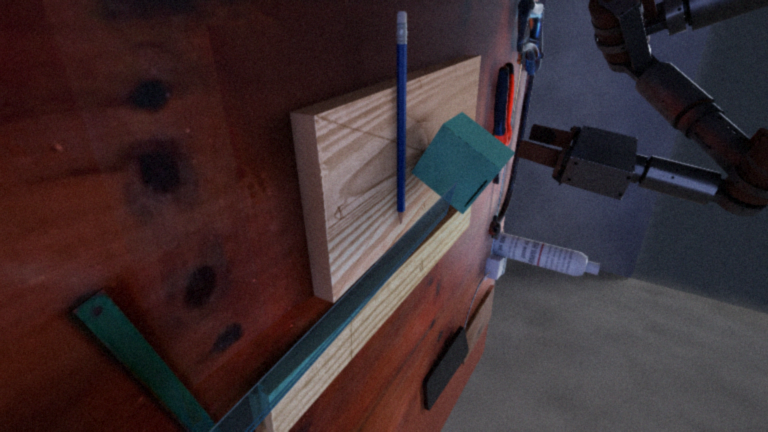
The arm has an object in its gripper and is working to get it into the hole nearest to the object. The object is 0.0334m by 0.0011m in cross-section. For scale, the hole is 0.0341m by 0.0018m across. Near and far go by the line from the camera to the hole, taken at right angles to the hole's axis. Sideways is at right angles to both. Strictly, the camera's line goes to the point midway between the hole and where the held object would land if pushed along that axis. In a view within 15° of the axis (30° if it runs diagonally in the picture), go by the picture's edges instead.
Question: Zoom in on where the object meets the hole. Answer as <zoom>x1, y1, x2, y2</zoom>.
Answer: <zoom>380, 120, 540, 280</zoom>
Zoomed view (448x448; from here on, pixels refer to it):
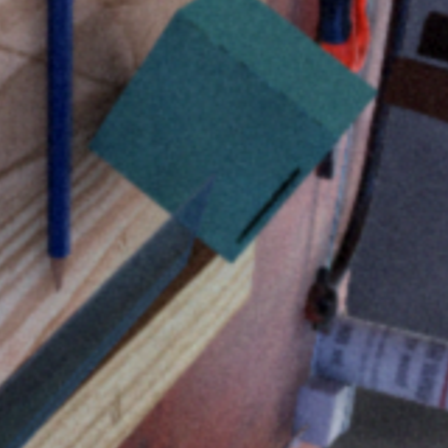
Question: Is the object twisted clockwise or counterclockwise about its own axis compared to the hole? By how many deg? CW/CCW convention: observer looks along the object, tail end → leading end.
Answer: Counterclockwise, 17°
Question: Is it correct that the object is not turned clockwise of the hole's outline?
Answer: Yes
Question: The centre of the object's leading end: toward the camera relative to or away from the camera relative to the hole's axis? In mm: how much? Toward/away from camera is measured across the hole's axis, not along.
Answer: Away, 8 mm
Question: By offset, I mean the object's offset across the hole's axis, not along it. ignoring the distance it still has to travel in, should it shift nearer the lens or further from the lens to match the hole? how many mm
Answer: nearer the lens, 8 mm
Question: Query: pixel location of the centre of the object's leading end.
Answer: (199, 219)
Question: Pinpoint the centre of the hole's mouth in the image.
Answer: (266, 206)
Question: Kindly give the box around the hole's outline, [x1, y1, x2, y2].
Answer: [234, 166, 302, 245]
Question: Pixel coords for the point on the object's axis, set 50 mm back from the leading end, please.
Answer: (129, 294)
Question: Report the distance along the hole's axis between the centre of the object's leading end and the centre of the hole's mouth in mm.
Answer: 18 mm
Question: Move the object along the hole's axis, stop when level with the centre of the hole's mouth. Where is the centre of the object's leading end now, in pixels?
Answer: (220, 197)
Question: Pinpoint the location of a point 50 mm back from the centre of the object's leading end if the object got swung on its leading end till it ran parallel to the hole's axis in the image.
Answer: (129, 292)
